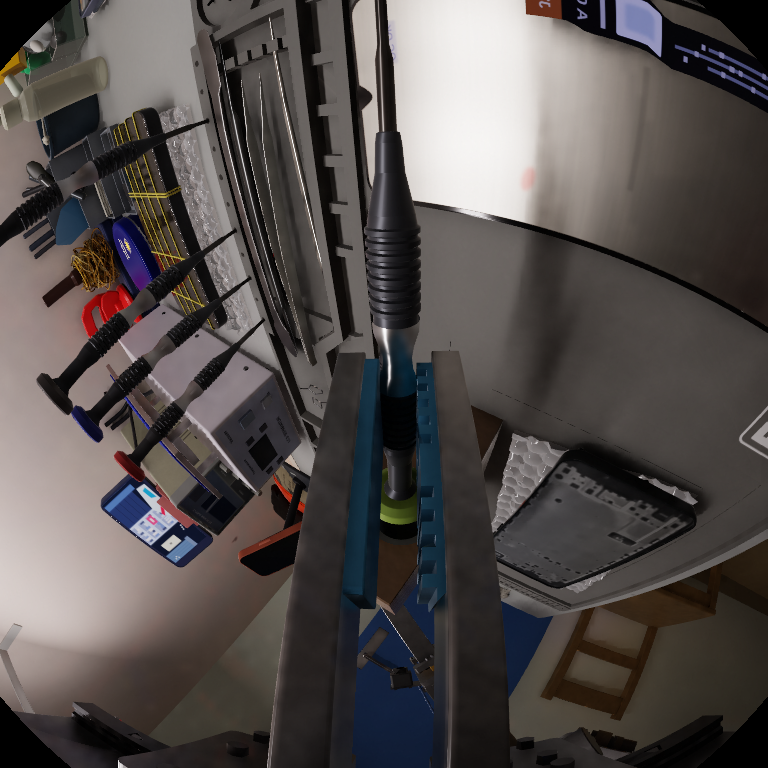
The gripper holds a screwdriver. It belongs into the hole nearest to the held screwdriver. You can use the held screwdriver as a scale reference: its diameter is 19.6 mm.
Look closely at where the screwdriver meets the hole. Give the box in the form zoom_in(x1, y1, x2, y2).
zoom_in(260, 310, 610, 660)
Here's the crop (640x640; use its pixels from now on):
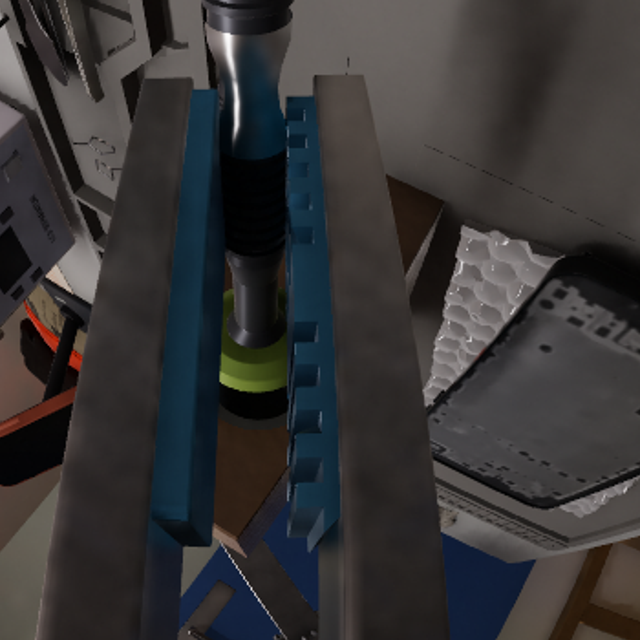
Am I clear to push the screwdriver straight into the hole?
Not yet. Swing the screwdriver's rear end 11 deg towards the camera, pivoting on its leading end. Move the screwdriver 3.6 mm away from the camera. Then slide it straight in.
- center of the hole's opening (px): [259, 371]
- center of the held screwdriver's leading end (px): [256, 344]
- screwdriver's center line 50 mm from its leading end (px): [250, 86]
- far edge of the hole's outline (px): [256, 325]
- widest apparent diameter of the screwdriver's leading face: 118 px
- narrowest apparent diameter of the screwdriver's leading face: 96 px
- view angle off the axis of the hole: 20 deg
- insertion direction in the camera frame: [0.06, 0.67, 0.74]
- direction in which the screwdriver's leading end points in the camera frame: [0.05, 0.80, 0.60]
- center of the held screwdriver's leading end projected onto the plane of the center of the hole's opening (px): [259, 388]
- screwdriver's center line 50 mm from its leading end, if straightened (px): [244, 147]
